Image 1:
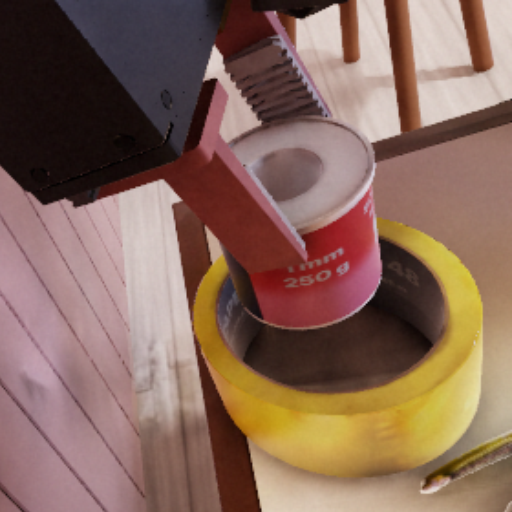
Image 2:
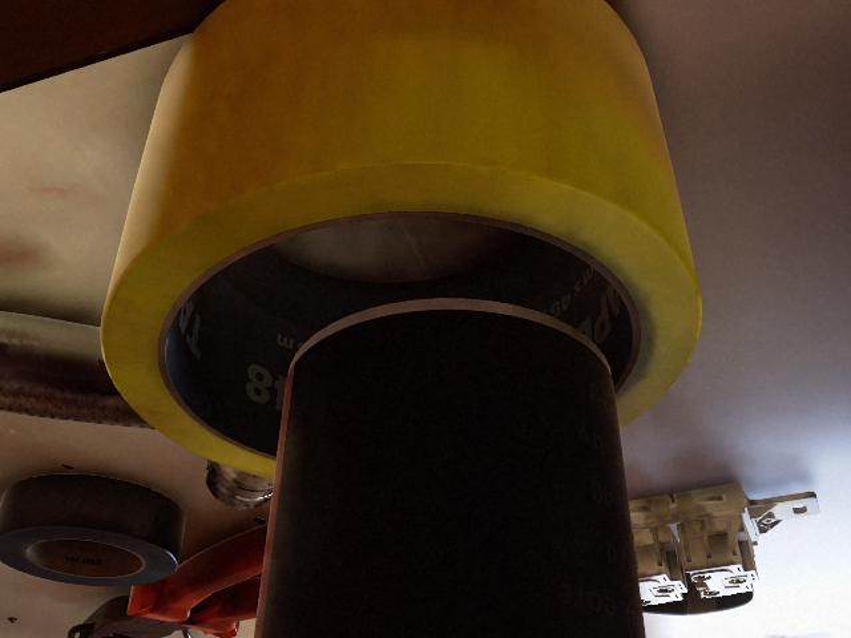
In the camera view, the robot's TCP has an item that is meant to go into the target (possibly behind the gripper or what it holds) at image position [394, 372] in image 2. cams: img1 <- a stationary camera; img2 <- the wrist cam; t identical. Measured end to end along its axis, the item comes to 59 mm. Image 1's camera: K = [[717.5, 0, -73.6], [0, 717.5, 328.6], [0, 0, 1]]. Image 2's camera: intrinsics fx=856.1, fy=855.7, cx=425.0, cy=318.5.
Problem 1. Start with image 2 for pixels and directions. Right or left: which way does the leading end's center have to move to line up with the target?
Left
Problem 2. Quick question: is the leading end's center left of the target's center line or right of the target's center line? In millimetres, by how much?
9.0 mm right
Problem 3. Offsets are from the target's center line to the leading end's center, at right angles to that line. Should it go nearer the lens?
No
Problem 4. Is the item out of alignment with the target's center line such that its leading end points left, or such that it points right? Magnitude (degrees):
1 degree right
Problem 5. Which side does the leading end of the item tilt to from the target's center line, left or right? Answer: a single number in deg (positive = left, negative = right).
-1
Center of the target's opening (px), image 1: [321, 306]
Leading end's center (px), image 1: [305, 276]
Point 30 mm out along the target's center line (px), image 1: [310, 257]
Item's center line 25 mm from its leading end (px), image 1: [295, 236]
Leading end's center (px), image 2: [448, 392]
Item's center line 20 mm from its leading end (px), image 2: [448, 511]
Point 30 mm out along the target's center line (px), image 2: [390, 543]
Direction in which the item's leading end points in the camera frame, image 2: [0.02, -0.82, 0.57]
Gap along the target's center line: 7.4 mm
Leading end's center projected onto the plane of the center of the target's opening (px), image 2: [447, 353]
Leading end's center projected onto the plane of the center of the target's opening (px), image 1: [308, 288]
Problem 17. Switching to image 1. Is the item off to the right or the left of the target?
It's off to the left.
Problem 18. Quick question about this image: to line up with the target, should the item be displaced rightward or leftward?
It should be displaced rightward.
